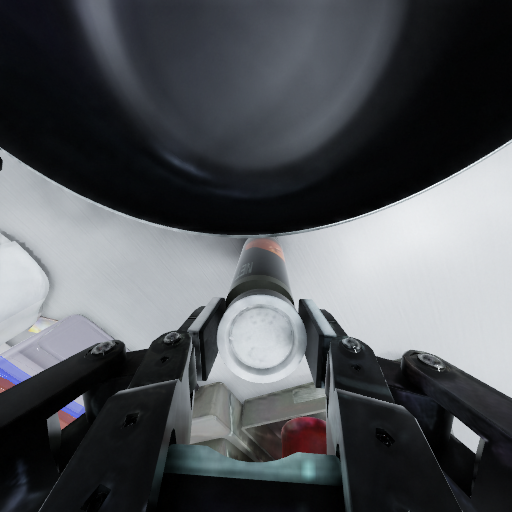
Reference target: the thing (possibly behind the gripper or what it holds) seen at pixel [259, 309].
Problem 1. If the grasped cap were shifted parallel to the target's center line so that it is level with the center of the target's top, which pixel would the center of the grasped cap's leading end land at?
(262, 310)
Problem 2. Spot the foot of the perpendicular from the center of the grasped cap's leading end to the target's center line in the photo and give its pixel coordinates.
(258, 325)
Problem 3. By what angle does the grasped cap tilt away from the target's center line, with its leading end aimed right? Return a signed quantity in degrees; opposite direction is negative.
-1
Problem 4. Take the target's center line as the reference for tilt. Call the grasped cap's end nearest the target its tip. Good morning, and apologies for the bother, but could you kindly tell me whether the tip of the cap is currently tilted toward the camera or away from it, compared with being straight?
Away
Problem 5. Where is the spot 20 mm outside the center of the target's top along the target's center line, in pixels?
(257, 338)
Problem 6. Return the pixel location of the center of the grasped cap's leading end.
(261, 327)
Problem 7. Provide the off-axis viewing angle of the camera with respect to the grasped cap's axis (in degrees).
24°
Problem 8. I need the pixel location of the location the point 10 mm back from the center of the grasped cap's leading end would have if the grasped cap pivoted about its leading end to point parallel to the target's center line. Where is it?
(260, 343)
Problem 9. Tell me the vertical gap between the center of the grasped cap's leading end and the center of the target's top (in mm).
12 mm
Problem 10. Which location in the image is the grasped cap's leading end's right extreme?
(300, 330)
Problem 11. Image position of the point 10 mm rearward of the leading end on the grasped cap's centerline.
(261, 336)
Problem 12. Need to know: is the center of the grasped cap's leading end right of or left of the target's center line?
right
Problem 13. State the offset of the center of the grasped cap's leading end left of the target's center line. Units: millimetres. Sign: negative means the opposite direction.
-2
